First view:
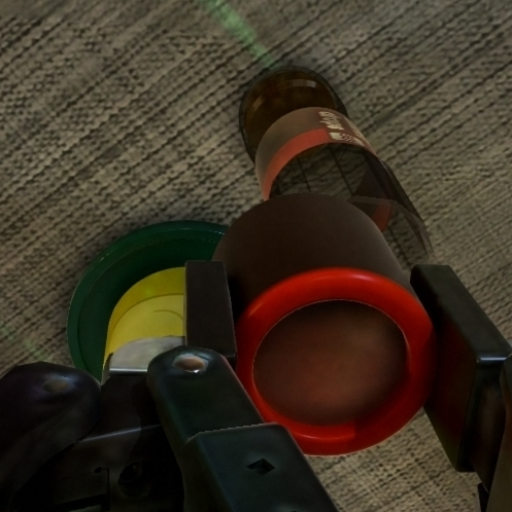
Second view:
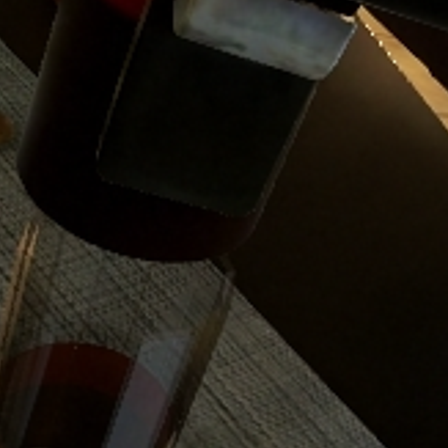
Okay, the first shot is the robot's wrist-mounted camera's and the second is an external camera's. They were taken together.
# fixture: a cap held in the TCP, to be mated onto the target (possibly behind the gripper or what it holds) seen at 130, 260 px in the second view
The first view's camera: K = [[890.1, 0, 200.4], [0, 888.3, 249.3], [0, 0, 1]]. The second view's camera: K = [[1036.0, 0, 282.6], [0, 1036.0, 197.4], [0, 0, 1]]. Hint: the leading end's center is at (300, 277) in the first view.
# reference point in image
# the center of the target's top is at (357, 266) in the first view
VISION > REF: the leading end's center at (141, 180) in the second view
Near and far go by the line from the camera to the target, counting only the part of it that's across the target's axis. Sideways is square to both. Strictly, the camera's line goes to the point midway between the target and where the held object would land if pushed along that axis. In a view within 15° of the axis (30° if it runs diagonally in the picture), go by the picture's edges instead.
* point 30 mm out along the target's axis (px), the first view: (388, 339)
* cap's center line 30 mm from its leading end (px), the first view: (321, 352)
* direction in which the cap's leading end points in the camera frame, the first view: [-0.02, -0.42, 0.91]
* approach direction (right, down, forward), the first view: [-0.03, -0.44, 0.90]
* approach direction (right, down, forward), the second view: [-0.31, 0.76, 0.56]
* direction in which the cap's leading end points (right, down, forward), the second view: [-0.33, 0.76, 0.56]
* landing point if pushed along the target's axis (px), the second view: (133, 206)
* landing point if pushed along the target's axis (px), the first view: (297, 266)
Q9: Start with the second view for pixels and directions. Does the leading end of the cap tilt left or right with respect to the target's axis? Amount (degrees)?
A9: left, 1 deg
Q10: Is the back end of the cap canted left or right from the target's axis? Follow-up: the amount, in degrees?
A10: right, 1 deg
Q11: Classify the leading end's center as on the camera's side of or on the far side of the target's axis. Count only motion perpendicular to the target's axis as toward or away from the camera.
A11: far side
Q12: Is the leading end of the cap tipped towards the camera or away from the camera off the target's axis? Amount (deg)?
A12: 0 deg
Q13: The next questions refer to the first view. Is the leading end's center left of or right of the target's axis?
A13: left
